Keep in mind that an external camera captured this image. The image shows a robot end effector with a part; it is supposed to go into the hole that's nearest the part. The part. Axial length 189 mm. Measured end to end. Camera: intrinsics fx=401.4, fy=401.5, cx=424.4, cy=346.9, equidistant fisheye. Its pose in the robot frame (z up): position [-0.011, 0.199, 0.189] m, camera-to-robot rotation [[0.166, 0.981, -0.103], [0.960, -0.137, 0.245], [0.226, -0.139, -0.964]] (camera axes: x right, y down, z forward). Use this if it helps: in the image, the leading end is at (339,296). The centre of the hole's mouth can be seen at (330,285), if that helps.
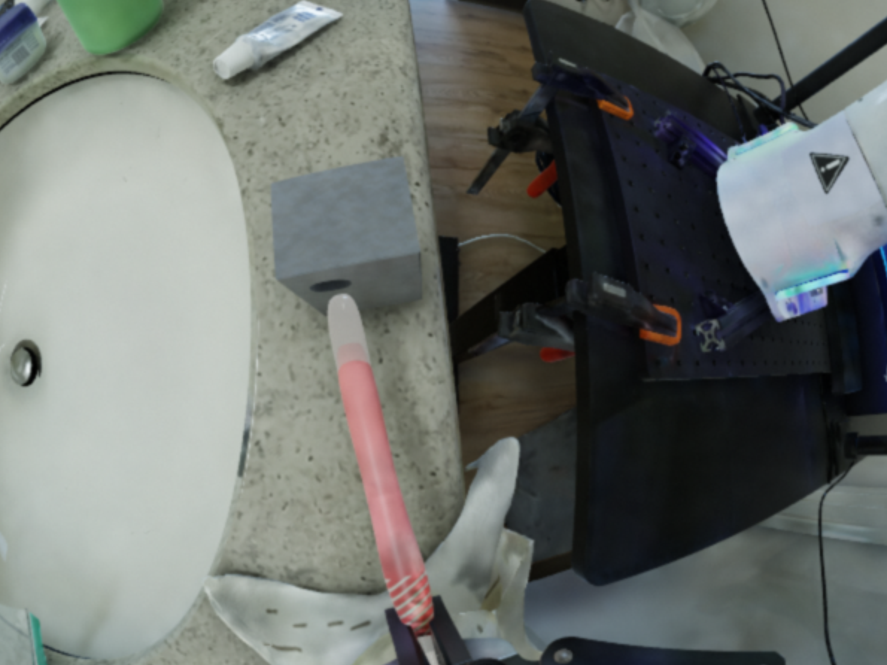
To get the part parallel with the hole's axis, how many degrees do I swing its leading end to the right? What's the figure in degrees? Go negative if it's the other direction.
+3
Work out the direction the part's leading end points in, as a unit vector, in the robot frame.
[-0.96, -0.04, -0.26]
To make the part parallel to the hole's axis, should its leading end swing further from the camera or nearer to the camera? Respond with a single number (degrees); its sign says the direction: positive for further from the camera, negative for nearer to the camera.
-15
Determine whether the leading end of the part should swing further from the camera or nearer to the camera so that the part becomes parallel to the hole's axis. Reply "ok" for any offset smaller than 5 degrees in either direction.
nearer
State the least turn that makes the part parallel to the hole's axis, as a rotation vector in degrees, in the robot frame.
[0, 15, -2]
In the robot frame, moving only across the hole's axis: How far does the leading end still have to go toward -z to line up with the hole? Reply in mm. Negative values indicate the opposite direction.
-1.1
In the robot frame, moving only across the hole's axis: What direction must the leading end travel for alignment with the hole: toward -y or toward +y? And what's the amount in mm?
2.9 mm -y
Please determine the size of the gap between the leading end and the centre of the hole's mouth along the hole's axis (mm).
4.2
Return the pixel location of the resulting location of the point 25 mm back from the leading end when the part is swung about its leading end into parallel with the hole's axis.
(349,365)
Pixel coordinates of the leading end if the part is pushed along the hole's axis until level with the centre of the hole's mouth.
(338,285)
